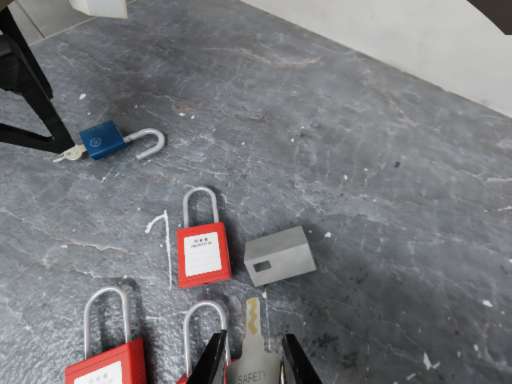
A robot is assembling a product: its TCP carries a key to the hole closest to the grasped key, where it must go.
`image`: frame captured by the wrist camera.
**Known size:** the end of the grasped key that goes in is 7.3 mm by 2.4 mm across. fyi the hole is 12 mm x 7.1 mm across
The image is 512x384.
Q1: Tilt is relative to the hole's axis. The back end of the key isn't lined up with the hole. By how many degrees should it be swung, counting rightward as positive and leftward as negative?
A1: -1.6°
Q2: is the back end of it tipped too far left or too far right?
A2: right
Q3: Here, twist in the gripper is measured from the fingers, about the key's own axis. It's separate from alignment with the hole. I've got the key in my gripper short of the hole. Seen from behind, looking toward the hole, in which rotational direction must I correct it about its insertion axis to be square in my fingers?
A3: Clockwise
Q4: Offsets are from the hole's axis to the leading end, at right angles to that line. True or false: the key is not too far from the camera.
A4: True
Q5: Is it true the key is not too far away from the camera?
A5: Yes
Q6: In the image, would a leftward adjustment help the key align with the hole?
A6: No
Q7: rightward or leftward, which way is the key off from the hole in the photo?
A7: leftward
